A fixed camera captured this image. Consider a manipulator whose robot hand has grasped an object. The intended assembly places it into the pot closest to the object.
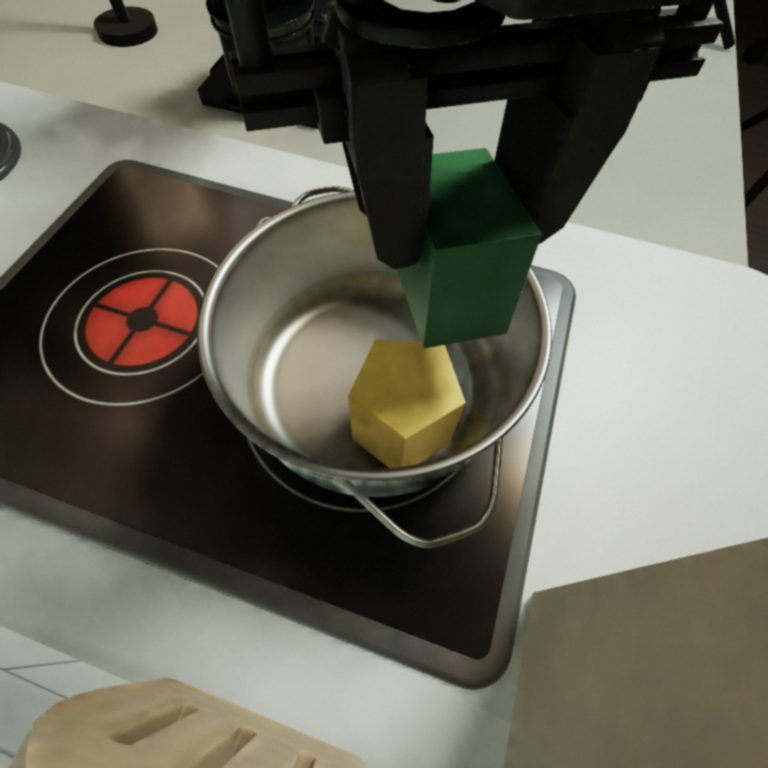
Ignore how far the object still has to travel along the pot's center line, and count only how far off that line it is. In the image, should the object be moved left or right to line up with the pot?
Left
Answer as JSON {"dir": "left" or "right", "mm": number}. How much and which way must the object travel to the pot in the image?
{"dir": "left", "mm": 22.9}
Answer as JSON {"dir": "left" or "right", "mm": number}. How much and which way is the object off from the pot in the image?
{"dir": "right", "mm": 22.9}
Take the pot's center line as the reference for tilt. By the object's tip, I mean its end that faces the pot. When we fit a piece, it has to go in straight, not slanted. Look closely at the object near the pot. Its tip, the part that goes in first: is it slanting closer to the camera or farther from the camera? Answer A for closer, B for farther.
A
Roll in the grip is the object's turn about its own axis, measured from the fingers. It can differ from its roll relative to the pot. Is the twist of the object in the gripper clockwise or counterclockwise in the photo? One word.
clockwise
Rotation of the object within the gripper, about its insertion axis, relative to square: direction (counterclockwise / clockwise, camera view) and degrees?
clockwise, 1.7°
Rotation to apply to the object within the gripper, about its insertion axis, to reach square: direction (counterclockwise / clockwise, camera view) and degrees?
counterclockwise, 1.7°
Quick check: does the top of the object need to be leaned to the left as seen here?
No.
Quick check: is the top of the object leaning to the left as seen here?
Yes.
